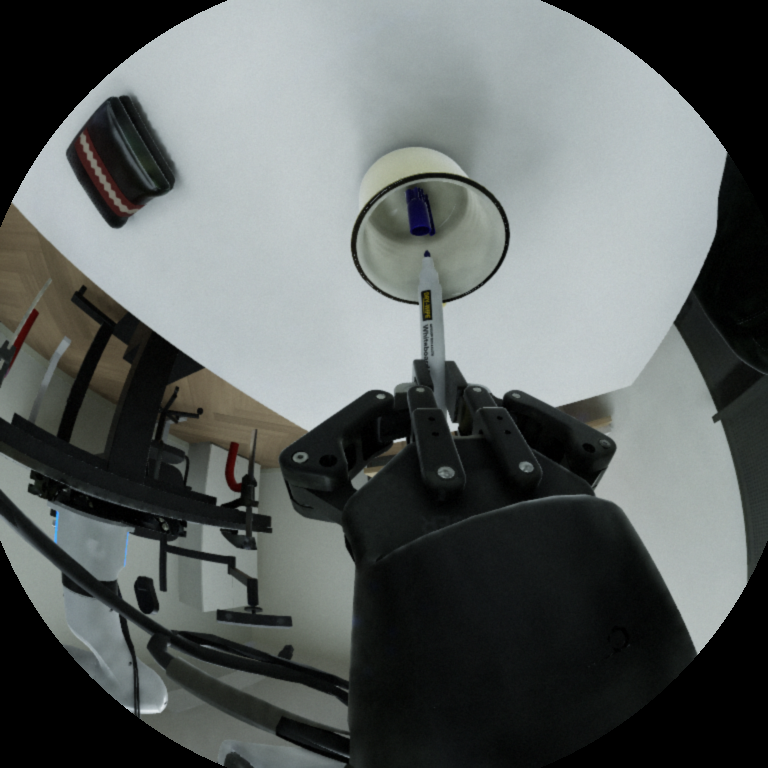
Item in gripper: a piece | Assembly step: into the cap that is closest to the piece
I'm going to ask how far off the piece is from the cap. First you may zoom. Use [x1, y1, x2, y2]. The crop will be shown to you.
[360, 180, 460, 280]
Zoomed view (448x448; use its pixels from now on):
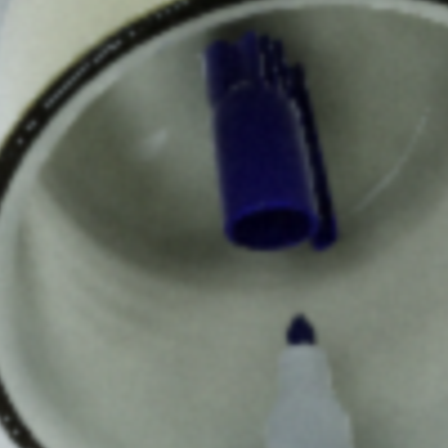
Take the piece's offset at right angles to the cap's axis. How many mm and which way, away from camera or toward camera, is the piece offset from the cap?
4.8 mm toward the camera.
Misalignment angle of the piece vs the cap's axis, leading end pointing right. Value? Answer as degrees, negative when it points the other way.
3
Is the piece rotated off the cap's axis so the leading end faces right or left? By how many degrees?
3° right
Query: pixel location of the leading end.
[299, 315]
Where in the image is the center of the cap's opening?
[272, 228]
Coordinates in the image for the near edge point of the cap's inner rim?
[268, 207]
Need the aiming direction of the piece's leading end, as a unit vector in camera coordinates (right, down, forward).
[-0.01, -0.99, 0.10]
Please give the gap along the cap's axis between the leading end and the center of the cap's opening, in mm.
19.4
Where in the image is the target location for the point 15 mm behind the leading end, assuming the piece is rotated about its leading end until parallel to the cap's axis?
[312, 402]
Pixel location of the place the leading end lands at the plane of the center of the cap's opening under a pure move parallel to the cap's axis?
[283, 212]
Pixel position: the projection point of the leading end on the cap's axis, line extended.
[287, 330]
